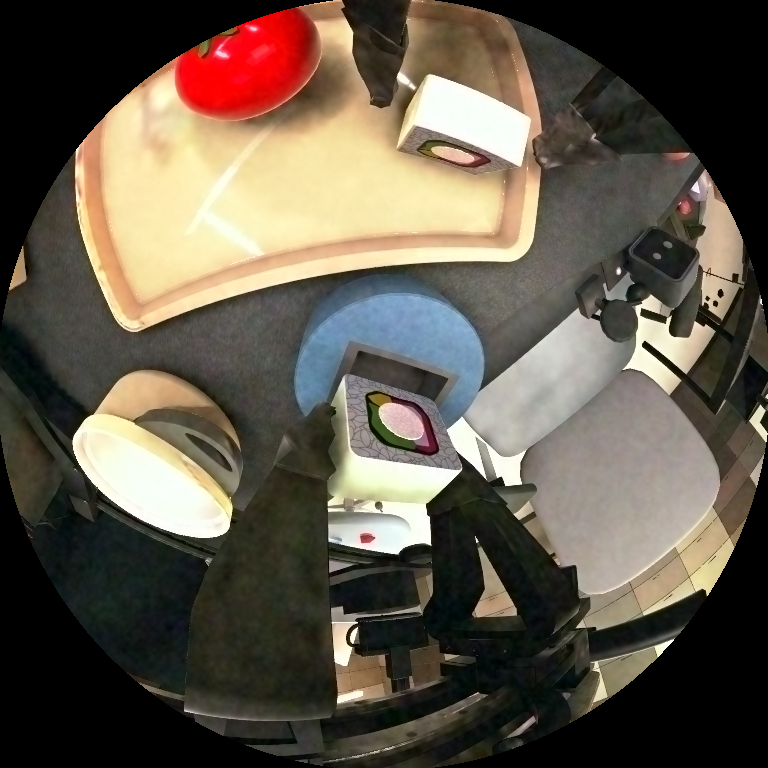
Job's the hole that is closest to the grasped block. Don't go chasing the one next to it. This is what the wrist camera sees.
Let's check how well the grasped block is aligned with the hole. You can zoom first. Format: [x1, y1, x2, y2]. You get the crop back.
[250, 300, 540, 590]
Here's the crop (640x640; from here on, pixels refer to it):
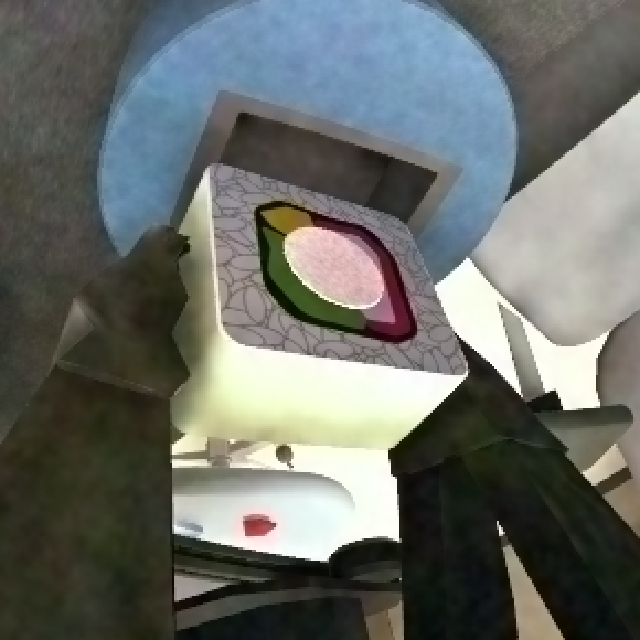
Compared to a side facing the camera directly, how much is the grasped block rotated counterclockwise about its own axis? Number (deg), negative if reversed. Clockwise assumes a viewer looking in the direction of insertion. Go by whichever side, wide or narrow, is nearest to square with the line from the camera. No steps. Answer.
-34
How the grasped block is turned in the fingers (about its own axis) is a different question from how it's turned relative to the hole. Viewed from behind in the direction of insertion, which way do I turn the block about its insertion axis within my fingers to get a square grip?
Clockwise
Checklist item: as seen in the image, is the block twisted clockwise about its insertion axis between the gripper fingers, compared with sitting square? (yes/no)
No
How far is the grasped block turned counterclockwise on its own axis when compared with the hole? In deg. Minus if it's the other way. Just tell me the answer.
-2
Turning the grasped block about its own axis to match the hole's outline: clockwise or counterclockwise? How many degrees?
Counterclockwise, 2°
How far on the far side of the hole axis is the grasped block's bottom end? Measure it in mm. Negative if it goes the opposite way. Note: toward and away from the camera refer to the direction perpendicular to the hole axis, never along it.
-5
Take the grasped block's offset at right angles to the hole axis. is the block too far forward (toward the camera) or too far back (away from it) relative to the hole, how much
too far forward, 5 mm
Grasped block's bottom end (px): x=285, y=236
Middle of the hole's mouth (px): x=318, y=197
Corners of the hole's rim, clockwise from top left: x=240, y=109, x=440, y=170, x=378, y=265, x=193, y=224
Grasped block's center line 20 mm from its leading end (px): x=304, y=324
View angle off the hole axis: 39°
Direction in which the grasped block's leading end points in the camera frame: [-0.15, -0.59, 0.79]
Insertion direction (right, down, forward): [-0.15, -0.59, 0.79]
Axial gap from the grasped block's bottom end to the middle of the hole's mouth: 15 mm
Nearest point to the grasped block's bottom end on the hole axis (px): x=333, y=247
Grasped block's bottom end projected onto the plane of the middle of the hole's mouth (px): x=275, y=185
